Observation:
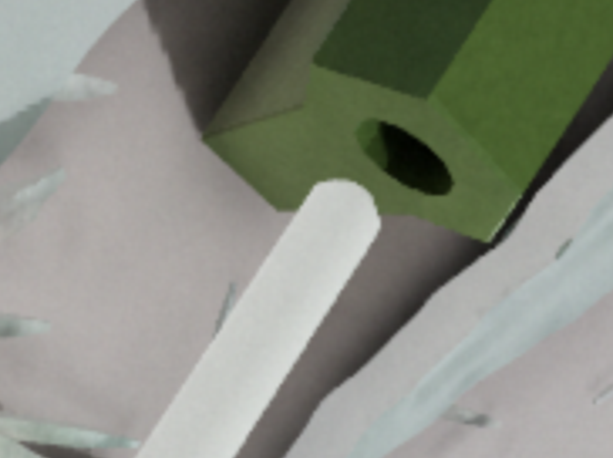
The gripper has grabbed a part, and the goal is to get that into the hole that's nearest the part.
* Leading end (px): (355, 196)
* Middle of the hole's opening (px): (403, 158)
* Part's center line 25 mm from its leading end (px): (207, 422)
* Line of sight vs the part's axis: 61°
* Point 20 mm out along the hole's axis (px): (284, 338)
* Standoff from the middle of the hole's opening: 7 mm
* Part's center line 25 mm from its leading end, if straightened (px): (200, 431)
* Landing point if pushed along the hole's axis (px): (399, 129)
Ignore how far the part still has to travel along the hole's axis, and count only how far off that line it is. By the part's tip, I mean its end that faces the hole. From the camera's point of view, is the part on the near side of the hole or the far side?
The near side.
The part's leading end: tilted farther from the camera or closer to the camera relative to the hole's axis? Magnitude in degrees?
Farther, 10°
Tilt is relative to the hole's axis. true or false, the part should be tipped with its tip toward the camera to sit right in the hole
true
